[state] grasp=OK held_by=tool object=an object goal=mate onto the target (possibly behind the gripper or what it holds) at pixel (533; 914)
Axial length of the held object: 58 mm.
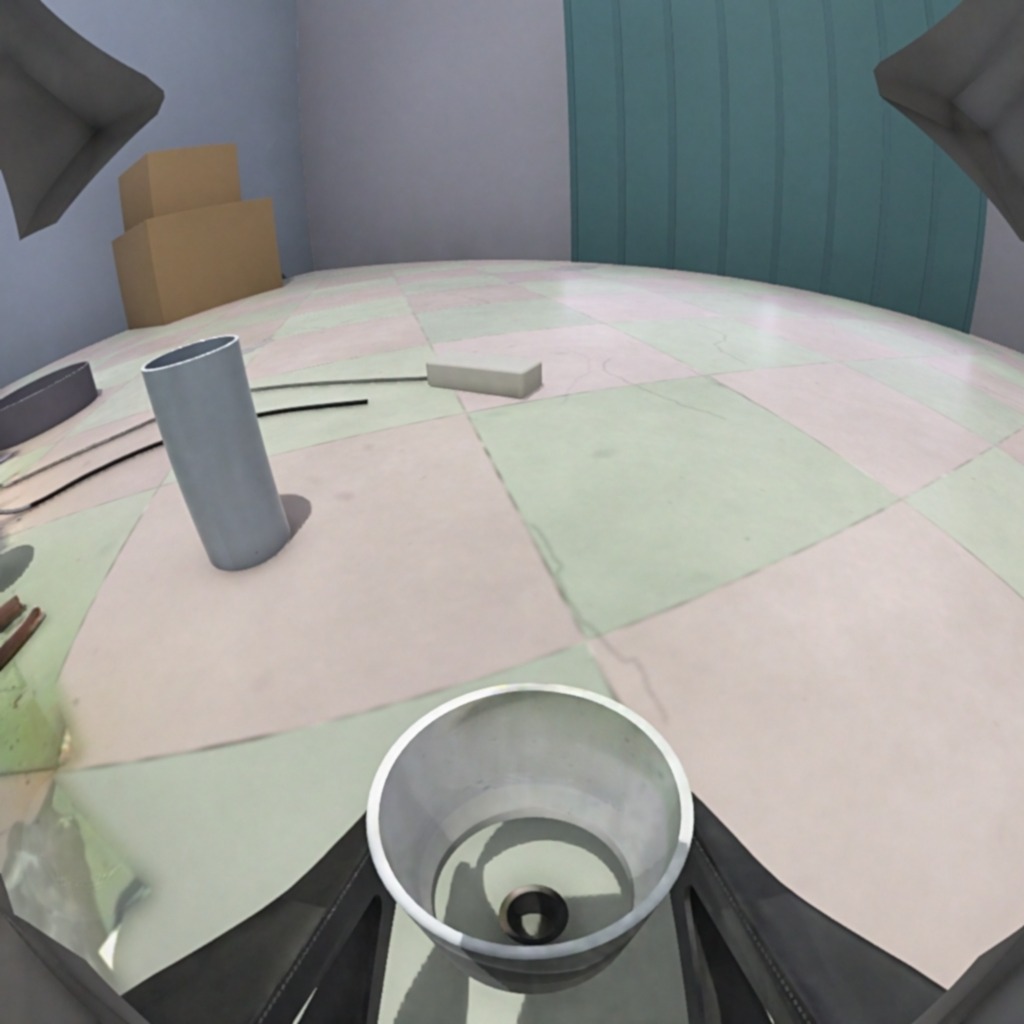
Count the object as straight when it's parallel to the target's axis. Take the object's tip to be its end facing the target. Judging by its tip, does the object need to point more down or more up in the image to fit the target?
up

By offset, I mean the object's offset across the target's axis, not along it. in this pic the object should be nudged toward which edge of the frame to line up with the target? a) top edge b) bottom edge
b

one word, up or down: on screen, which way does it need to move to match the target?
down

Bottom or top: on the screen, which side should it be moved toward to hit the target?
bottom
